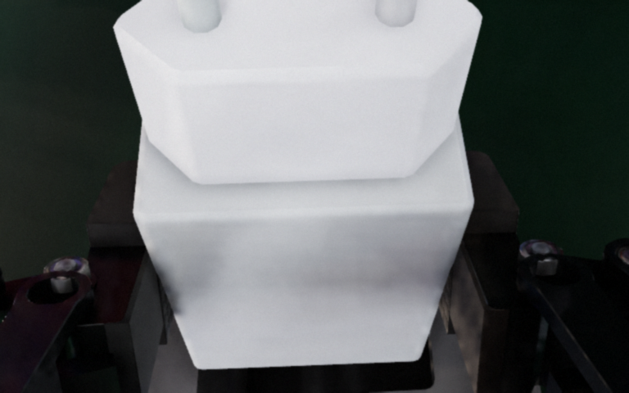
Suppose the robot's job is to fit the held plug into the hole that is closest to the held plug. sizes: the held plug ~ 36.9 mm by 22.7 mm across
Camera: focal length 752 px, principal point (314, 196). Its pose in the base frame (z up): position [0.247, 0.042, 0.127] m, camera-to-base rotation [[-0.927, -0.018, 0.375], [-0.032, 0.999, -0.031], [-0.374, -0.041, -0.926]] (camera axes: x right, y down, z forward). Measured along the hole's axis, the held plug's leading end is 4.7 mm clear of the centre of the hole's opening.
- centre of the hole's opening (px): (312, 322)
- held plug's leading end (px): (305, 302)
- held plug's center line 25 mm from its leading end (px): (304, 230)
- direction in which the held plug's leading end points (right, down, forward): [0.00, 0.53, 0.85]
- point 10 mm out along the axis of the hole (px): (303, 298)
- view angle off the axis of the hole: 24.3 degrees
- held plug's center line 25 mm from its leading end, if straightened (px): (277, 229)
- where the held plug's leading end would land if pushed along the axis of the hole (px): (310, 313)
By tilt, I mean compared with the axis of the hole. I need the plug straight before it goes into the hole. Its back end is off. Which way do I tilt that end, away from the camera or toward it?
Away from the camera.
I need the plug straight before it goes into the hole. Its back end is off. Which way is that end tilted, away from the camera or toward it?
Toward the camera.
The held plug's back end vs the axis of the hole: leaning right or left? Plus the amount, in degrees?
7.8 degrees right
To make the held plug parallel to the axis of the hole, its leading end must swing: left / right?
right
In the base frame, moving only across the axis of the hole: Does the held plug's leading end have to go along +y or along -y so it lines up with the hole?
+y
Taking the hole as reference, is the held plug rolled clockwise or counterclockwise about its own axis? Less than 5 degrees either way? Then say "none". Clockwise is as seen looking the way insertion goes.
none
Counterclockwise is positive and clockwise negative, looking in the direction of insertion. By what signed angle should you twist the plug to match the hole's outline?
-1.7°
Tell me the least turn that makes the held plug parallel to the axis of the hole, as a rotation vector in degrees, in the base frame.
[-1, 7, 4]
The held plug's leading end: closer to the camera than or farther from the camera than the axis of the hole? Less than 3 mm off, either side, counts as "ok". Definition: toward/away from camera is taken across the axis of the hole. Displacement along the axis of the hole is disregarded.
ok
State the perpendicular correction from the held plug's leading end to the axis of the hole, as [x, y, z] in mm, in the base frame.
[-0.9, 1.5, 0.7]
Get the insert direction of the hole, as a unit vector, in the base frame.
[0.17, 0.50, -0.85]
